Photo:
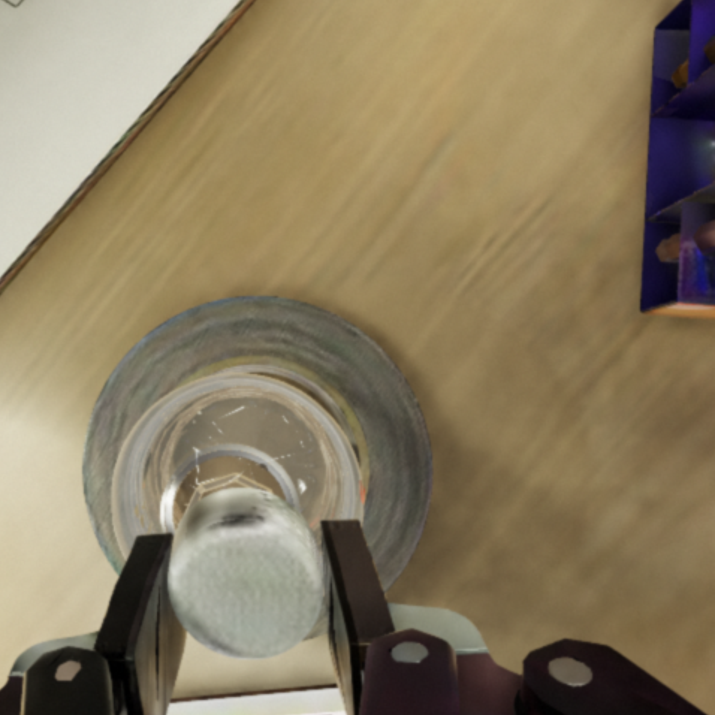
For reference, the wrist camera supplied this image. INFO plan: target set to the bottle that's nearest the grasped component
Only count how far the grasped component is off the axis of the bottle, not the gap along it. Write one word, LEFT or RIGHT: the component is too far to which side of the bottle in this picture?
RIGHT

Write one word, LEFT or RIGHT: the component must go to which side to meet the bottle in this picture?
LEFT

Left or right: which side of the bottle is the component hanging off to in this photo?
right

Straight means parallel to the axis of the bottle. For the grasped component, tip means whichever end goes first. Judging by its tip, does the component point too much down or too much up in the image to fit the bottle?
up

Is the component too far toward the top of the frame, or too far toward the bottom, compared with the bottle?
Too far toward the bottom

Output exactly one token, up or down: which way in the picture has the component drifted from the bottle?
down

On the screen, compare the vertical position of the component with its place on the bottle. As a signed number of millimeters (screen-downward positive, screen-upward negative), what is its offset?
+2.5 mm
